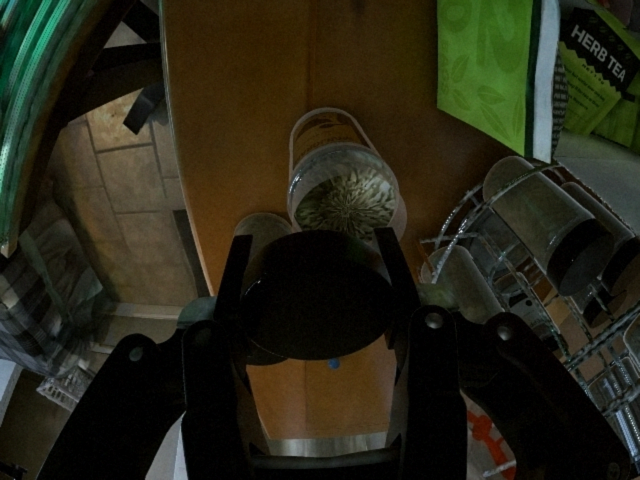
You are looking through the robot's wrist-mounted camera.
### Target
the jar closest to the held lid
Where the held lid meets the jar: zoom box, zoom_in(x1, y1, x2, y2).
zoom_in(180, 110, 470, 400)
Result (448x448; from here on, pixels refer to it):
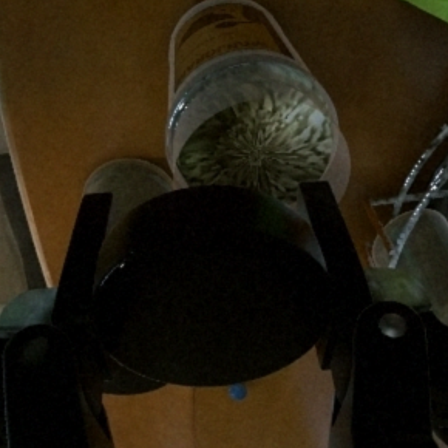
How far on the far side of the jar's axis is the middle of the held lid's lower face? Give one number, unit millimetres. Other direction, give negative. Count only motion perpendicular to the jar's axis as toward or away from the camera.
7
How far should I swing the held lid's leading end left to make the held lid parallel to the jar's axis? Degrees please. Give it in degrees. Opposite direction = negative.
0
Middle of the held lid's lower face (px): (209,277)
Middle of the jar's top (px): (256,154)
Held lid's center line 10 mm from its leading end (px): (213,316)
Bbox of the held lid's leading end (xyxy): [96, 184, 320, 342]
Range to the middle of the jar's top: 10.9 cm
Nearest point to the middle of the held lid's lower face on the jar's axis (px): (279,239)
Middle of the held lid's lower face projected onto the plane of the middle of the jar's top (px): (202,187)
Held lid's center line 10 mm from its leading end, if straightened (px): (213,316)
